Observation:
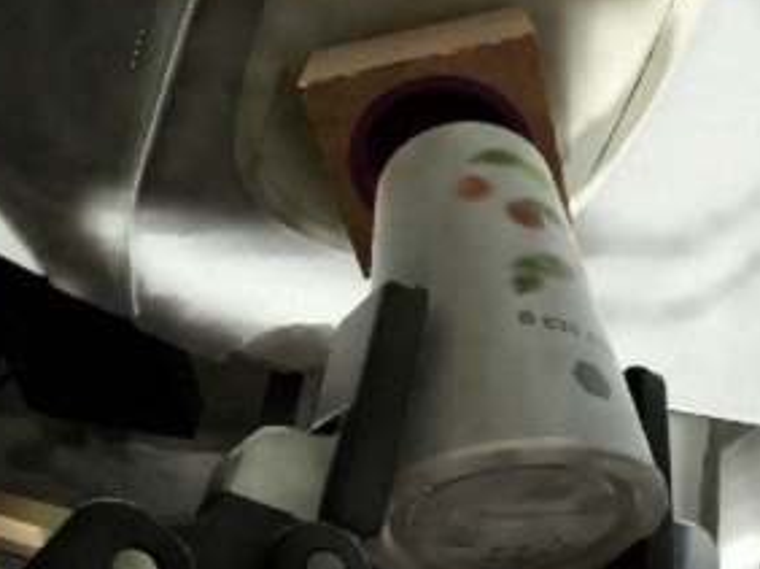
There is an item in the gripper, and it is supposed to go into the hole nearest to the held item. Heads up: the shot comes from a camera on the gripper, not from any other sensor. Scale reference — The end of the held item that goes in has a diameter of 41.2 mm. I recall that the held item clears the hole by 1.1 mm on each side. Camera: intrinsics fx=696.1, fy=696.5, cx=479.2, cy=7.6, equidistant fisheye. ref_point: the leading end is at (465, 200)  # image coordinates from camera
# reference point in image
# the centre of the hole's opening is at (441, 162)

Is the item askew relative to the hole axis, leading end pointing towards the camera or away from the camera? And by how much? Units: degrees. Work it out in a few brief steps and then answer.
If it were straight, the item would be seen about 30° from end-on
It's seen about 33° from end-on
Its rear end leans 33 - 30 = 3° away from the camera, so its leading end points towards the camera
Answer: towards, 3 deg

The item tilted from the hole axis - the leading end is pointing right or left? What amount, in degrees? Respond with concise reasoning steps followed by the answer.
Leading end at (465, 200)
50 mm back along its center line: (487, 353)
If it were straight, that would be at (481, 344)
The difference has a component of 5.6 px right
At about 5.87 px/mm, that's 5.6 / 5.87 = 1.0 mm
Its rear end leans asin(1.0 / 50) = 1° that way, so its leading end points left
Answer: left, 1 deg

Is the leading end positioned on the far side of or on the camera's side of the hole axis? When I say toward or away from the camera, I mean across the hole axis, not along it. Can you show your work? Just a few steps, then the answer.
Leading end at (465, 200), hole at (441, 162)
Gap along the axis ≈ 30.4 mm
Pushed straight in, it lands at (459, 144)
Its miss has a component of 16.1 px towards the camera
Scale that way ≈ 3.27 px/mm
Offset = 16.1 / 3.27 = 4.9 mm
Answer: camera's side

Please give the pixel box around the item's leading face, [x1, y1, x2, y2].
[376, 122, 553, 269]

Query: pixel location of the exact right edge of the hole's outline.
(520, 156)

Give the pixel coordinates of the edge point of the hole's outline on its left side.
(362, 166)

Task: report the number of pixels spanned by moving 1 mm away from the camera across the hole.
3.2

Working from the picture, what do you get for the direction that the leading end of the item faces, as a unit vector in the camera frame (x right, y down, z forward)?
[-0.09, -0.29, 0.95]

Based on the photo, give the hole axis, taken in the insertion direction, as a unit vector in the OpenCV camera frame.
[-0.07, -0.25, 0.97]
